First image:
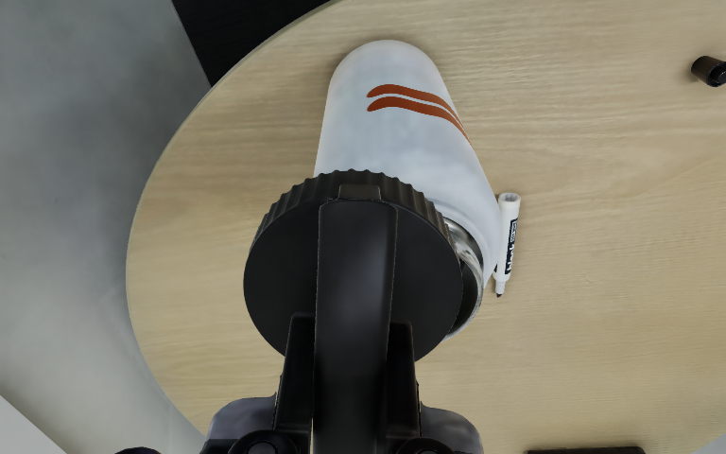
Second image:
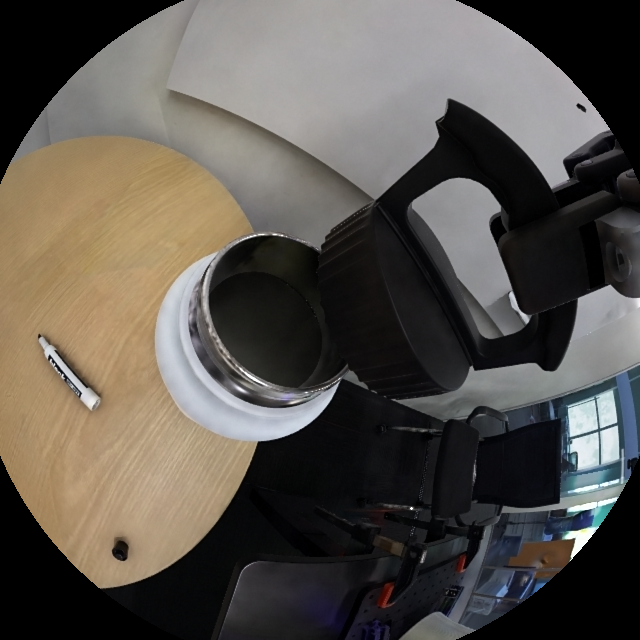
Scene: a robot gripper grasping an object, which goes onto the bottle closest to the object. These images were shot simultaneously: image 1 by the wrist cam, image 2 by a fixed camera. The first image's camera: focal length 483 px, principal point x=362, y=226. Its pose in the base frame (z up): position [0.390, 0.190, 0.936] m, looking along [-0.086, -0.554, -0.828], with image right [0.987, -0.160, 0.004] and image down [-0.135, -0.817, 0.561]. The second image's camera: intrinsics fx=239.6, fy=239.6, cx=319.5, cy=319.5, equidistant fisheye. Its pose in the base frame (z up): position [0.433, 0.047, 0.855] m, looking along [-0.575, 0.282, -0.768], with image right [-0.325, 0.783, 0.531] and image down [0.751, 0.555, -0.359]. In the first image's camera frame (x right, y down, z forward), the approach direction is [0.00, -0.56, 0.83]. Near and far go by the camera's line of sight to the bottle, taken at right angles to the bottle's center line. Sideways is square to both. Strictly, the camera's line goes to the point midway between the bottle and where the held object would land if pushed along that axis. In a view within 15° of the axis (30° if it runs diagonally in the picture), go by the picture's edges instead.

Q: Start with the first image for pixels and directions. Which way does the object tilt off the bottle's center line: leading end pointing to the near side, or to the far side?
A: Far side
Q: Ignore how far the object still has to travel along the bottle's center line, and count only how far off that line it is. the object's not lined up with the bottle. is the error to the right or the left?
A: to the left
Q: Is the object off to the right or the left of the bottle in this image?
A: The left
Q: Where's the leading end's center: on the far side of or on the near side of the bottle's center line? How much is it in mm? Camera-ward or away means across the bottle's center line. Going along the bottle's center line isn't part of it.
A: 27.8 mm to the near side
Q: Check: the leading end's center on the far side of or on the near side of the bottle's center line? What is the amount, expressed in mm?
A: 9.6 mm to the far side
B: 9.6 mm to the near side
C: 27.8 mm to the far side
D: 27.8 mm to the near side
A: D
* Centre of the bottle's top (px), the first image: x=409, y=299
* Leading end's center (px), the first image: x=354, y=262
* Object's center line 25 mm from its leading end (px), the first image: x=352, y=304
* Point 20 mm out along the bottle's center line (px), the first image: x=414, y=338
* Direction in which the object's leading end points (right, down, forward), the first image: [0.01, -0.44, 0.90]
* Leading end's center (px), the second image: x=389, y=304
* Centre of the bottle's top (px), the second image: x=294, y=301
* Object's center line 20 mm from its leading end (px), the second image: x=436, y=286
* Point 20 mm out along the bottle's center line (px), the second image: x=330, y=268
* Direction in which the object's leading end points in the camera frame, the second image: [-0.63, 0.27, 0.73]
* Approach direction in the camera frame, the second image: [-0.53, 0.36, 0.77]
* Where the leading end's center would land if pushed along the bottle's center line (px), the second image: x=372, y=314
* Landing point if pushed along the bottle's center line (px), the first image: x=354, y=246
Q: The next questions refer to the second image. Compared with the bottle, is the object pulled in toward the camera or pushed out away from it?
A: Pushed out
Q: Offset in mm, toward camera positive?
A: -28.2 mm
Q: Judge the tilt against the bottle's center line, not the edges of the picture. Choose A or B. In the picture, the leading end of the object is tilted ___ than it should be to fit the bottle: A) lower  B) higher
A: B
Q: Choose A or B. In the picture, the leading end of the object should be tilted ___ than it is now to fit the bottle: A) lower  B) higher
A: A
